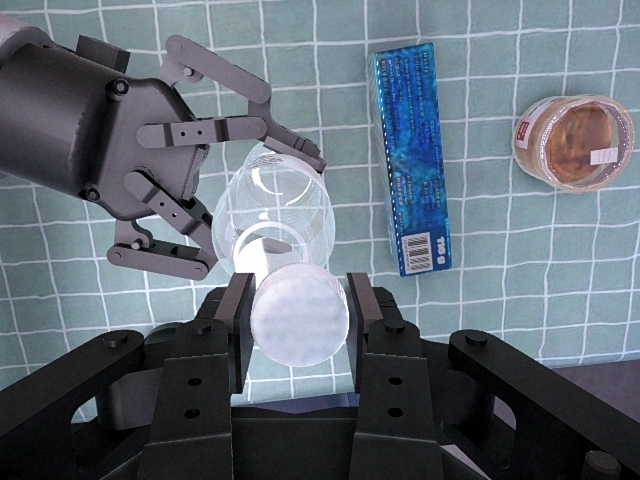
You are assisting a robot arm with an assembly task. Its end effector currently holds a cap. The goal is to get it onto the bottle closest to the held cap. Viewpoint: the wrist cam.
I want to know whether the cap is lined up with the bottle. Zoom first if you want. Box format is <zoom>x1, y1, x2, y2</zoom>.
<zoom>150, 150, 380, 380</zoom>
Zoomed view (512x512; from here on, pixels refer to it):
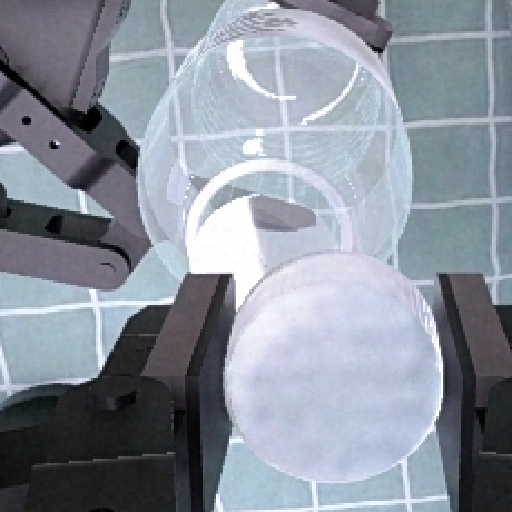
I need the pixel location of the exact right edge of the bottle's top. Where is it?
(341, 270)
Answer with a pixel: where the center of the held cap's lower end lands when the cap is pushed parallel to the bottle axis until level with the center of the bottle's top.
(332, 270)
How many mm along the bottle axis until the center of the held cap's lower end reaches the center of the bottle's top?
30.6 mm
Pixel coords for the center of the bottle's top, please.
(265, 266)
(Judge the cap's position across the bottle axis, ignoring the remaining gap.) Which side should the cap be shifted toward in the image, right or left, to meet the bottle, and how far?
Left, 11.6 mm
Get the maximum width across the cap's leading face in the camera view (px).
208 px
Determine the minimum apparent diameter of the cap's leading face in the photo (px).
189 px
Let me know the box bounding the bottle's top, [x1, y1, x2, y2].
[189, 193, 341, 335]
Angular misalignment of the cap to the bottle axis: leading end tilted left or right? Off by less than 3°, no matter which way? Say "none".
none
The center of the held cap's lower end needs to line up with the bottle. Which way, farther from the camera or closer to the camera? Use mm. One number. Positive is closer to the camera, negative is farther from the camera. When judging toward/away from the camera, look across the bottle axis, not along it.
0.2
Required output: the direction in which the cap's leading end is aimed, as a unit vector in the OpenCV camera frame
[-0.04, -0.29, 0.96]
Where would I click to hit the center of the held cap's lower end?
(334, 346)
